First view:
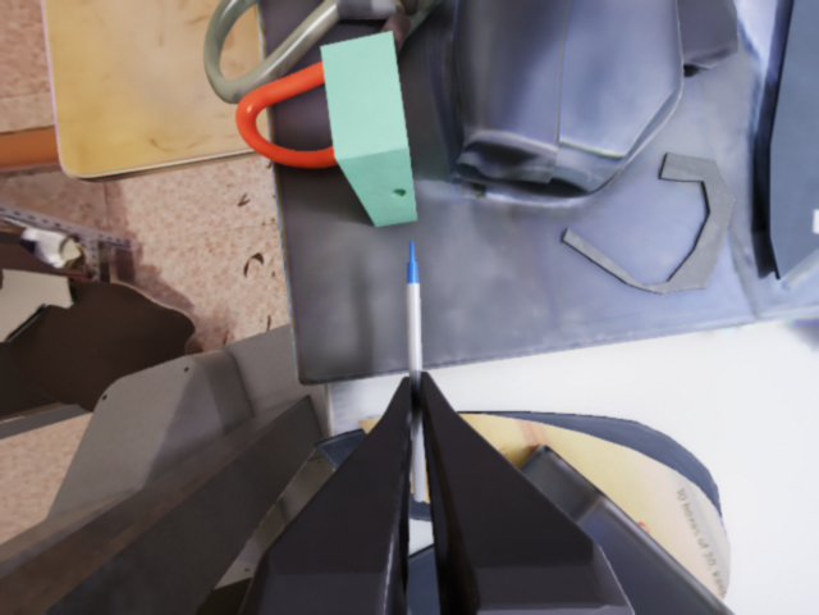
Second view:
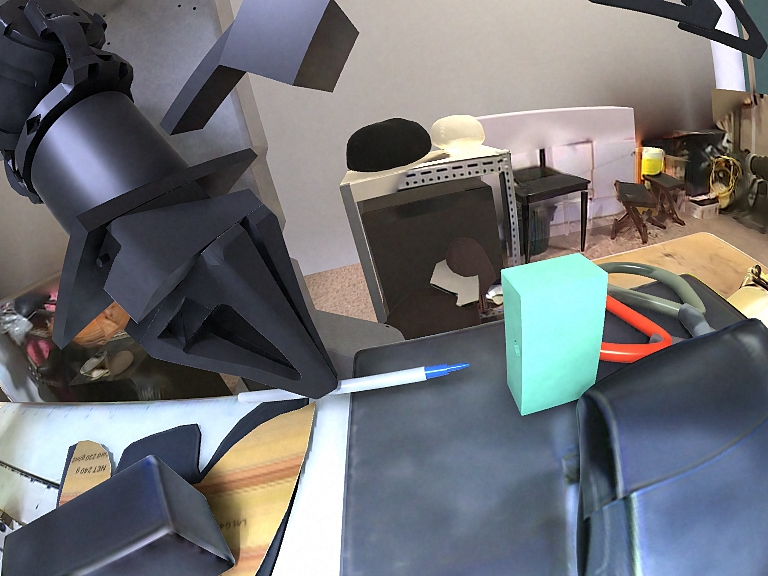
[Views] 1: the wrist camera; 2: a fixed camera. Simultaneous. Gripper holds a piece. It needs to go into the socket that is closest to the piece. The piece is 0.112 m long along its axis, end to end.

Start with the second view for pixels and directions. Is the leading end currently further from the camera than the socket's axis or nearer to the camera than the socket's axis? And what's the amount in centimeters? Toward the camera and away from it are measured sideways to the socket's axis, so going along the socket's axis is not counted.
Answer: 0.24 cm nearer

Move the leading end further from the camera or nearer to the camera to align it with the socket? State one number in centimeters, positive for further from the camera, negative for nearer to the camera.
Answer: +0.24

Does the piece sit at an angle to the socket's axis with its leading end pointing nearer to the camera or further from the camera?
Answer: Nearer

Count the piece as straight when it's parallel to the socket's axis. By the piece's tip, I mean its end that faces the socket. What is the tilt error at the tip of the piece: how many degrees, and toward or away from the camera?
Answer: 8° toward the camera

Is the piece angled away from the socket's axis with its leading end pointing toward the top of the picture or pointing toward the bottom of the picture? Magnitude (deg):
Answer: 1° down
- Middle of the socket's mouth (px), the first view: (397, 193)
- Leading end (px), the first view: (411, 241)
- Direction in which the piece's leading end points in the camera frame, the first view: [-0.03, -1.00, -0.04]
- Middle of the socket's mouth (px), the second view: (516, 348)
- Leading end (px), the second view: (469, 364)
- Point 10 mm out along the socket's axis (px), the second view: (494, 353)
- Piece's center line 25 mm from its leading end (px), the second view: (409, 376)
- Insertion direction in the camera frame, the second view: [0.97, -0.21, -0.09]
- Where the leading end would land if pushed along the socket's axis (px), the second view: (519, 352)
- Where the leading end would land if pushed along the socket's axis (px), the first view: (404, 192)
